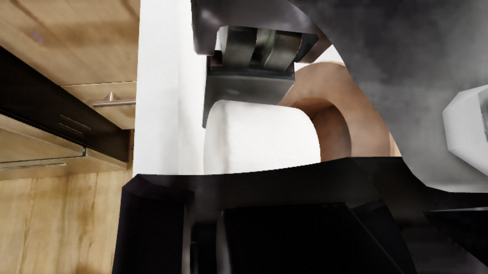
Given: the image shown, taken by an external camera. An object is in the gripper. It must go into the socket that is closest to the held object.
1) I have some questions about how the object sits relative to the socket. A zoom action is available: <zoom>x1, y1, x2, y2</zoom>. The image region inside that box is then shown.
<zoom>190, 24, 440, 274</zoom>
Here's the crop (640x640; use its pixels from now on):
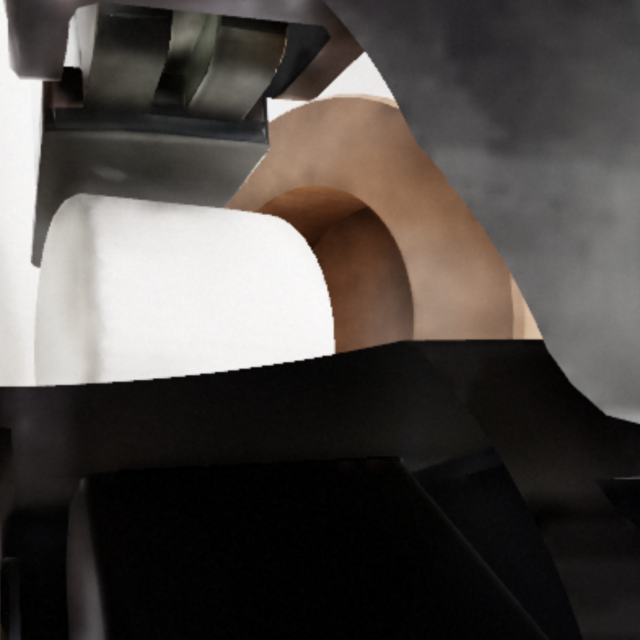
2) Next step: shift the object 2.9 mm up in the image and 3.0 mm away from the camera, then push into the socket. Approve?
No. That move goes the wrong way. Tilt the object's back end 10 degrees toward the camera, pivoting on its leading end. Shift the object 2.9 mm up in the image and 3.0 mm toward the camera. Then slide it straight in.
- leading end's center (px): (252, 343)
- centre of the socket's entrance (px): (292, 320)
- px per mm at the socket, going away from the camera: 5.9
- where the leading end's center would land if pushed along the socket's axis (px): (275, 343)
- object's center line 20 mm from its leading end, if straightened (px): (100, 341)
